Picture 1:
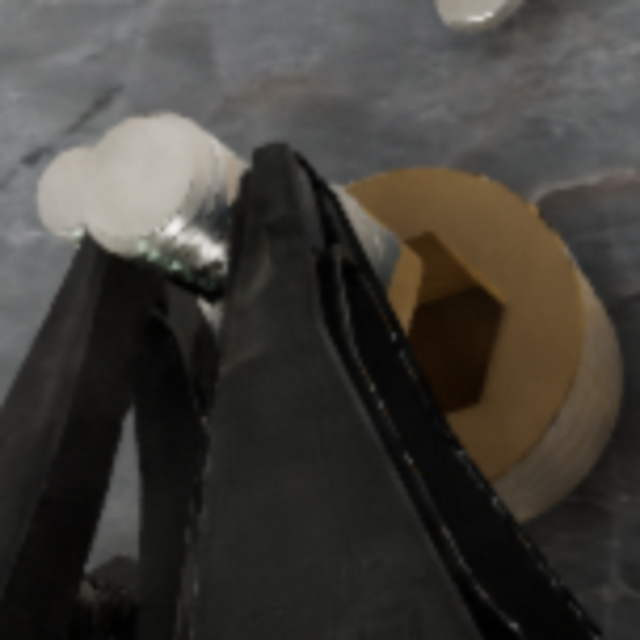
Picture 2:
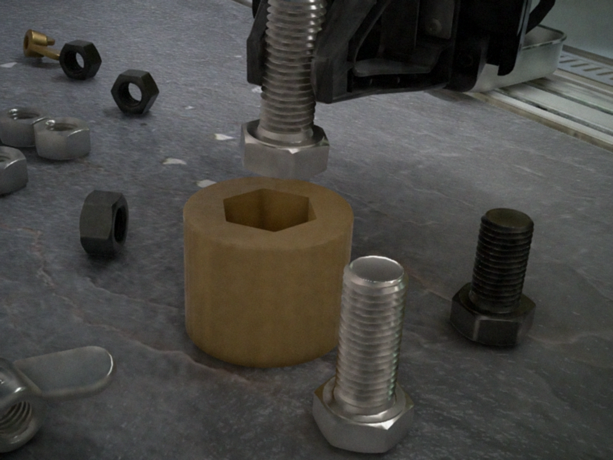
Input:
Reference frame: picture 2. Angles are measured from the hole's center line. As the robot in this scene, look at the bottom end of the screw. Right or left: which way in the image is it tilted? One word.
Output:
left
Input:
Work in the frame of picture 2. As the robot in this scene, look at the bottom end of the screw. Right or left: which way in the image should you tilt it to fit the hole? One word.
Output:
right
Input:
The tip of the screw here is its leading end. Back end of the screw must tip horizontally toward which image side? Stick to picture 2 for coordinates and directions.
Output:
Left
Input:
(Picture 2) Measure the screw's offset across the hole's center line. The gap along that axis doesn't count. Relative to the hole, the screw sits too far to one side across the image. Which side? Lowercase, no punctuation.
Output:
right
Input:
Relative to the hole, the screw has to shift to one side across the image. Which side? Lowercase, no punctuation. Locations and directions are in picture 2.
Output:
left
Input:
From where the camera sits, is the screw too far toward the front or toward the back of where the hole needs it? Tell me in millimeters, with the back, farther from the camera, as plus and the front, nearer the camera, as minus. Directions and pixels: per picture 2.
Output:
-3.6 mm
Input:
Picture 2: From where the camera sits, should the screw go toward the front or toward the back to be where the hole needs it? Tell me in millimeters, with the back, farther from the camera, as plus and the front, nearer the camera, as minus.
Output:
+3.6 mm
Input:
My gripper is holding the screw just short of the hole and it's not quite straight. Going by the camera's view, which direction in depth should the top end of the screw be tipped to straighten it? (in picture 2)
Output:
Away from the camera
